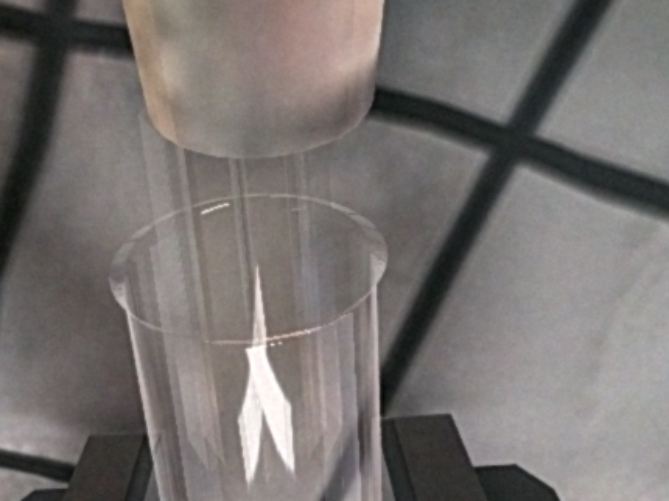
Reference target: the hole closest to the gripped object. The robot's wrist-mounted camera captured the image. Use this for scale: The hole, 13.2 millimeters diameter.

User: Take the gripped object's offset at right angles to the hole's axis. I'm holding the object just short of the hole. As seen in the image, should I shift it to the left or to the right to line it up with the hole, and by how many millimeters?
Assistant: To the right, 2 mm

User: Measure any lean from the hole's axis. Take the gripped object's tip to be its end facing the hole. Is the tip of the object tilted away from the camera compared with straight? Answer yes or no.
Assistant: yes

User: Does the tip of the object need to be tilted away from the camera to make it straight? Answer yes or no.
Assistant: no

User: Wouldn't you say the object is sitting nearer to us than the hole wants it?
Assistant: No

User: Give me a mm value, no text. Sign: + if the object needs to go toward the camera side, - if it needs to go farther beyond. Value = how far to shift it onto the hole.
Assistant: 3
